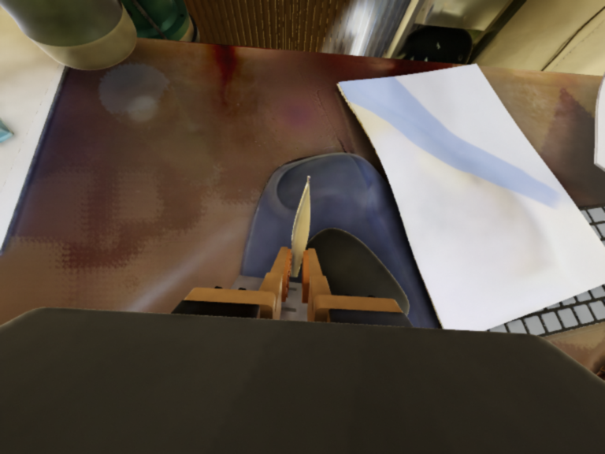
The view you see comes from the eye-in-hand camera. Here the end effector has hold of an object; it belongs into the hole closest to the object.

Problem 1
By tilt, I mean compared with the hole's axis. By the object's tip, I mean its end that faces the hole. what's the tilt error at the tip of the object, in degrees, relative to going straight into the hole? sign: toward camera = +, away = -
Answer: -16.5°
